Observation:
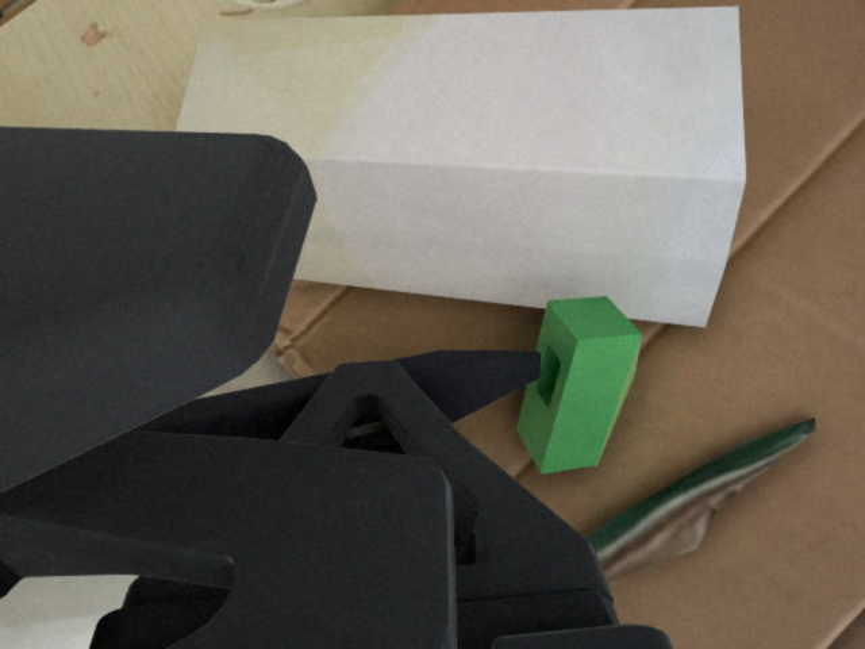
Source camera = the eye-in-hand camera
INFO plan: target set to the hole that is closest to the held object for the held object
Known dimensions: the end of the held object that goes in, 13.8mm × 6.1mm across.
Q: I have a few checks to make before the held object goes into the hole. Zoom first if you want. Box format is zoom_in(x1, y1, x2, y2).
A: zoom_in(430, 280, 610, 460)
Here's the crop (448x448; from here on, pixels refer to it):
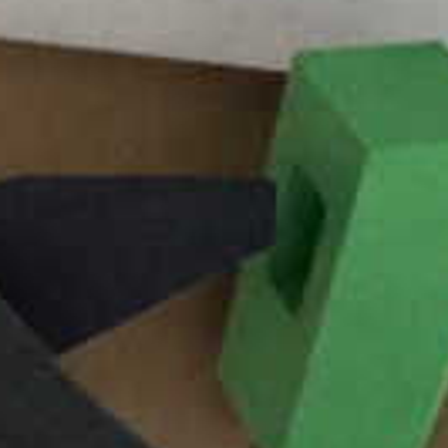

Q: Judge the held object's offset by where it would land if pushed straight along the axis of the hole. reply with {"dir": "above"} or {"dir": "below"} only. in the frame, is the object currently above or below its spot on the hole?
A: {"dir": "above"}

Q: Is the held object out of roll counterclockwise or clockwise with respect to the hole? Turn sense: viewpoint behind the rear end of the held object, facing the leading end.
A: counterclockwise

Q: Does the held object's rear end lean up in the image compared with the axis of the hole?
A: no

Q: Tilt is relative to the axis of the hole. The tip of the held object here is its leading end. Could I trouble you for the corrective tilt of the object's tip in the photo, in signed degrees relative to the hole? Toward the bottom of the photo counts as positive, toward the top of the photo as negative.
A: +7°

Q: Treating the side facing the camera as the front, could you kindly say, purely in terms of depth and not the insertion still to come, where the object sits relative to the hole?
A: In front of it

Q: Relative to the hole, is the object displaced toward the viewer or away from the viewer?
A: Toward the viewer

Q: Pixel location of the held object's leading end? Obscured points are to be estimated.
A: (274, 209)

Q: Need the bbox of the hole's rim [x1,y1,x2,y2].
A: [264, 158, 328, 322]

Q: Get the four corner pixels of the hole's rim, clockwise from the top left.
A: (293, 158), (328, 205), (296, 322), (264, 273)

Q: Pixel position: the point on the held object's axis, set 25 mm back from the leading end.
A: (53, 263)

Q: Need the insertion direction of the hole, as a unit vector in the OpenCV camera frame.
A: [0.95, -0.08, 0.30]

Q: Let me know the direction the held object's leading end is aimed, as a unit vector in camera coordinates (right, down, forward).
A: [0.95, -0.21, 0.25]

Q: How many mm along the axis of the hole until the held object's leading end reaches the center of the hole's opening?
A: 3 mm

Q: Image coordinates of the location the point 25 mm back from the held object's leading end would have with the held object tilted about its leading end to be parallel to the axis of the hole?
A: (53, 233)

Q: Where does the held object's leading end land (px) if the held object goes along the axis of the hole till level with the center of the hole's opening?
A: (297, 207)
